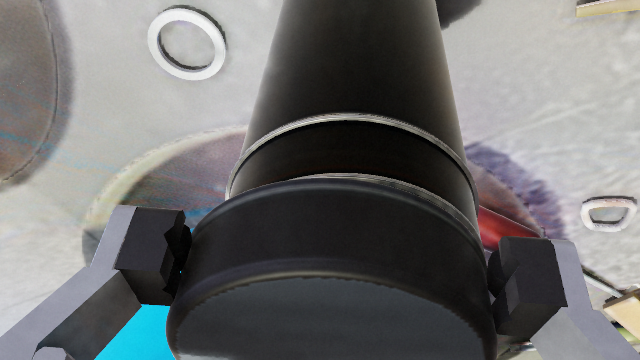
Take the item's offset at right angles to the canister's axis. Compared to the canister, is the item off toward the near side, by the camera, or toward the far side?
Toward the near side, 6.3 mm.
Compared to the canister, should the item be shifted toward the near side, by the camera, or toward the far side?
Toward the far side, 6.3 mm.
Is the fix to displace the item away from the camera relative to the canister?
Yes
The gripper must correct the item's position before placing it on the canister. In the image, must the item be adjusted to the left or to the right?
To the right
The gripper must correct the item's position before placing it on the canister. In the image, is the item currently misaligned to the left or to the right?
To the left
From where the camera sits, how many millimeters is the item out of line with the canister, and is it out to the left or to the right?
4.0 mm, to the left
